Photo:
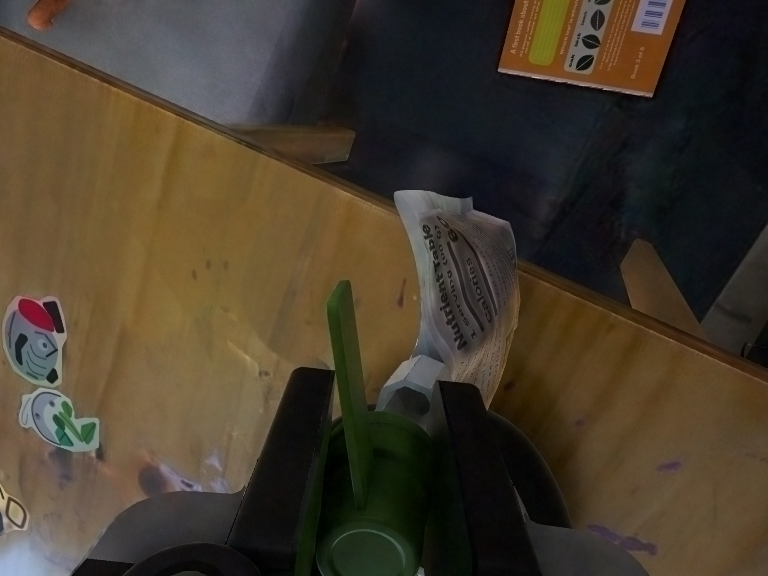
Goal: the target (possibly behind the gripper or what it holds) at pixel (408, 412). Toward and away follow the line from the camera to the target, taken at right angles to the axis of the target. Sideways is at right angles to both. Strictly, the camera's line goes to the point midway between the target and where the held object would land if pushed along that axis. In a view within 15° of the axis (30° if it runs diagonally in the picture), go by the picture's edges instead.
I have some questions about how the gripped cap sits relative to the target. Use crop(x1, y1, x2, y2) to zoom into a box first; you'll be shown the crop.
crop(220, 306, 490, 576)
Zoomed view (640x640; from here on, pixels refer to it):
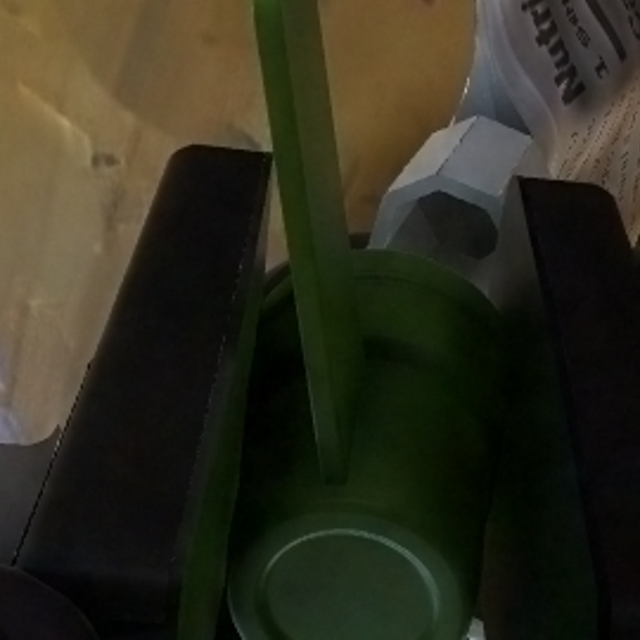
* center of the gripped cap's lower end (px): (381, 365)
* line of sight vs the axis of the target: 31.6°
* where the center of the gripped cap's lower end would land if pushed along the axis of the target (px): (435, 274)
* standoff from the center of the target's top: 12.7 mm
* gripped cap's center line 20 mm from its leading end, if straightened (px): (255, 576)

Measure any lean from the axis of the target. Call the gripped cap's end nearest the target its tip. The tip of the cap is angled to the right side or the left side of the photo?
It is angled to the left side.

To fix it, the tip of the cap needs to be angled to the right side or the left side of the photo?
It needs to be angled to the right side.
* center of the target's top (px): (445, 251)

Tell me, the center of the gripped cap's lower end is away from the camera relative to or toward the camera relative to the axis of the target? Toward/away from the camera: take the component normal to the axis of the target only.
away

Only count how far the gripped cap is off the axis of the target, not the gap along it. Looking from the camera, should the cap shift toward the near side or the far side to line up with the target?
Near side
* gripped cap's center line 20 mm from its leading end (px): (343, 605)
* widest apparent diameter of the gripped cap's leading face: 273 px
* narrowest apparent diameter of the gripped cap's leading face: 232 px
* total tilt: 13.5°
